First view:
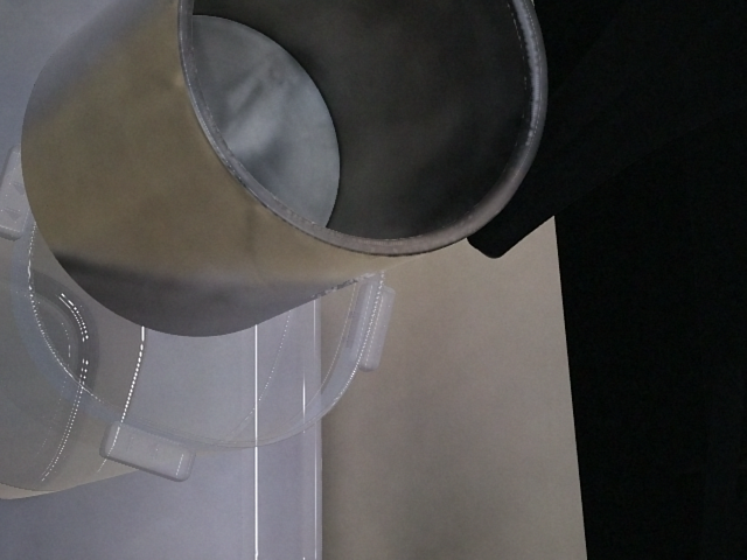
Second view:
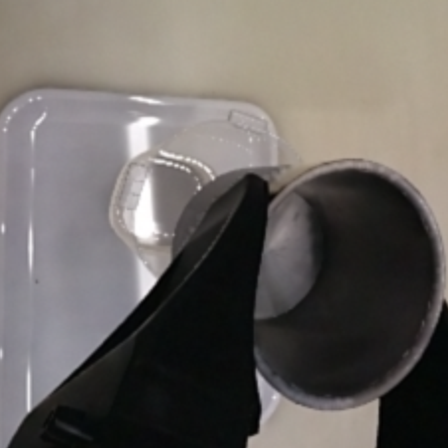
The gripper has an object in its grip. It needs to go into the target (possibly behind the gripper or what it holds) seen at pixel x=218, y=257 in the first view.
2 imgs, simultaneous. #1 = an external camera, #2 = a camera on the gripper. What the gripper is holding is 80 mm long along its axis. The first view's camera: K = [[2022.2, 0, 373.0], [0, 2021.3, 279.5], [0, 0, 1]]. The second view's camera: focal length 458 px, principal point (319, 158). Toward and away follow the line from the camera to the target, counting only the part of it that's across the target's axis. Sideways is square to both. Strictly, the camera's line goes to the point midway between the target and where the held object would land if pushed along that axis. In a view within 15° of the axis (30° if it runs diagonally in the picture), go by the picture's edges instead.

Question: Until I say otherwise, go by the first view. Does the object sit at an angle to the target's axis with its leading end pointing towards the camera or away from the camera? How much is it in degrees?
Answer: Towards, 0.4°
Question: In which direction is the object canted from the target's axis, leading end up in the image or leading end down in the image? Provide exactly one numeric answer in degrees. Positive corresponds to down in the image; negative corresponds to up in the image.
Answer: +0.6
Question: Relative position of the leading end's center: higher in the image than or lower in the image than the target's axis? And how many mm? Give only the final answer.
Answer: Higher, 19.0 mm
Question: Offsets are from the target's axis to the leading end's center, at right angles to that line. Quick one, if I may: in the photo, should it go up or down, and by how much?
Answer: Down, 19.0 mm
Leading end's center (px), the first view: (187, 166)
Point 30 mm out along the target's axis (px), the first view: (281, 227)
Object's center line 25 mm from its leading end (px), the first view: (238, 134)
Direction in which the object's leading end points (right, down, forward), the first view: [-0.47, 0.19, 0.86]
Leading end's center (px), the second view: (253, 247)
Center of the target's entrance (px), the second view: (231, 208)
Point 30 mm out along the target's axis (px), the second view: (257, 210)
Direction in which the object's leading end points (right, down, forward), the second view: [-0.49, 0.05, 0.87]
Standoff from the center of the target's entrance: 3.9 mm
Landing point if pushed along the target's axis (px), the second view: (250, 246)
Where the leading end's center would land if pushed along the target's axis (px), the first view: (180, 170)
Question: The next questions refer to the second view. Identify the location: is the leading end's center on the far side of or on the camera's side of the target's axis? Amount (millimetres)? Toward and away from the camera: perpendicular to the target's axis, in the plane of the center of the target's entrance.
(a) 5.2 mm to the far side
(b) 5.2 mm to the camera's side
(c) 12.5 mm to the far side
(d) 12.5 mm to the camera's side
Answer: c
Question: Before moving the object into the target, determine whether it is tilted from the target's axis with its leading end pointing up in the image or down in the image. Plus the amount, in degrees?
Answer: Up, 0.7°
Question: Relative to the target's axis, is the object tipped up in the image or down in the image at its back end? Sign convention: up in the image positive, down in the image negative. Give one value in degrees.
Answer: -0.7
